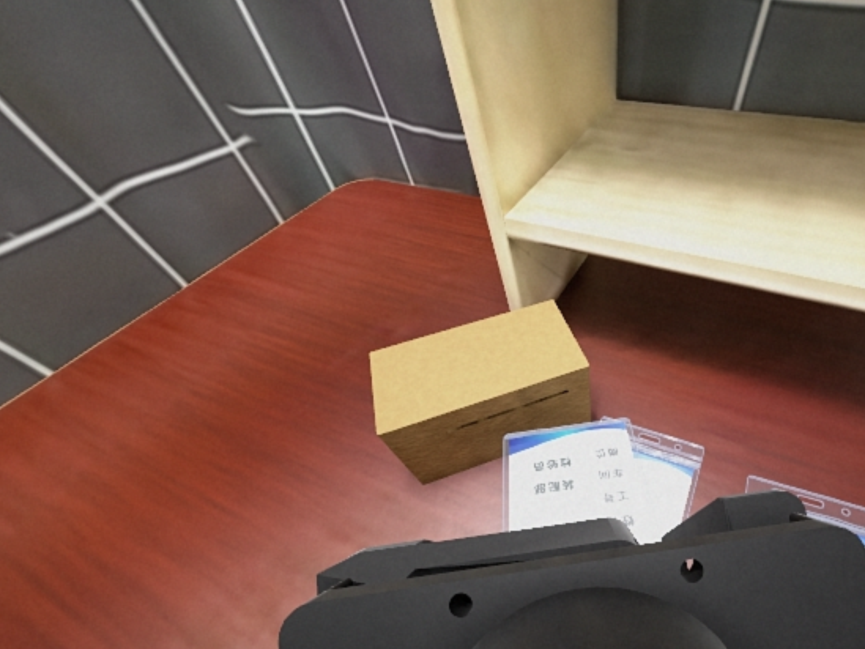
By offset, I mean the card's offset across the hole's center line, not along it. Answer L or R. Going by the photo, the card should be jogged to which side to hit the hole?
L
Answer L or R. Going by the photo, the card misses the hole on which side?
R
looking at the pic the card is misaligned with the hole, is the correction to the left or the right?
to the left
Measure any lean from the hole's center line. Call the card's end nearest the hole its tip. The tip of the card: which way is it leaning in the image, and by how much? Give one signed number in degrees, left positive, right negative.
-14°
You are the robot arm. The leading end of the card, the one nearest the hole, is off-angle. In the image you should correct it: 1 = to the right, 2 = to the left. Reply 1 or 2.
2
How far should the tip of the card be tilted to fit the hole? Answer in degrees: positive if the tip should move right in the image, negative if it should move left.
-14°
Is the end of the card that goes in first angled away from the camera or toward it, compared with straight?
away
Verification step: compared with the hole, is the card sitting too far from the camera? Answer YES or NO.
YES
